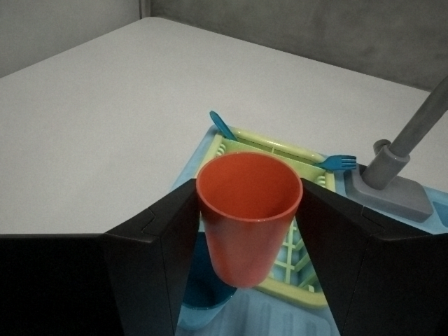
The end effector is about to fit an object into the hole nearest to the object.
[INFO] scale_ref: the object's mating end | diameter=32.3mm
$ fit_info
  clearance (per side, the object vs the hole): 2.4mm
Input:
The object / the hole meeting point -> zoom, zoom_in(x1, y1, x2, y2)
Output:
zoom_in(130, 86, 380, 336)
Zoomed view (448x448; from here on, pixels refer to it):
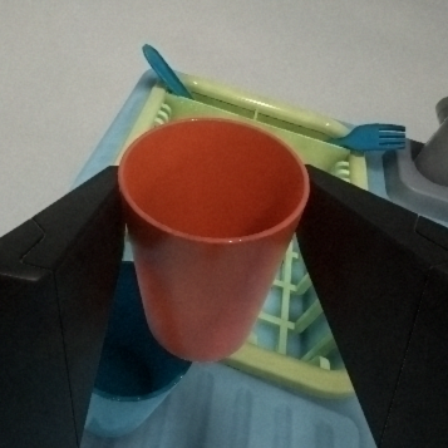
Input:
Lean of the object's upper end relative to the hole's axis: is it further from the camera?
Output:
Yes
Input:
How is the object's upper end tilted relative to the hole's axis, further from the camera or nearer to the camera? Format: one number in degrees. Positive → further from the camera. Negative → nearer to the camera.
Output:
3
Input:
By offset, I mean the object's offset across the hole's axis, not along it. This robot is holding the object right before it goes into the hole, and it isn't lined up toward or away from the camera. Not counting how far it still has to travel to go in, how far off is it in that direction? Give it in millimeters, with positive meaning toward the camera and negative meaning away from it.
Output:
-8.7 mm
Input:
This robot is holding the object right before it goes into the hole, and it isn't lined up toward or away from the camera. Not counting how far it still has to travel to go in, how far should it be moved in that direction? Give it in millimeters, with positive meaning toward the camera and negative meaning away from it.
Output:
+8.7 mm
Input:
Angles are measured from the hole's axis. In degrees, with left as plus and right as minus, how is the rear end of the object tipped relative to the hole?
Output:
+11°
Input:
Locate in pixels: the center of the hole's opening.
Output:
[129, 323]
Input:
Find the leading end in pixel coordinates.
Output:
[199, 310]
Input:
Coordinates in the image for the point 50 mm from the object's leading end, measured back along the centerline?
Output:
[211, 179]
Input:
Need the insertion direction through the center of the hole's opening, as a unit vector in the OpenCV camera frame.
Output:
[-0.17, 0.71, 0.68]
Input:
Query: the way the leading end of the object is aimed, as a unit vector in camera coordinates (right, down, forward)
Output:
[-0.01, 0.79, 0.61]
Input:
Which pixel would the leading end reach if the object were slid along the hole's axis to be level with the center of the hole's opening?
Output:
[195, 319]
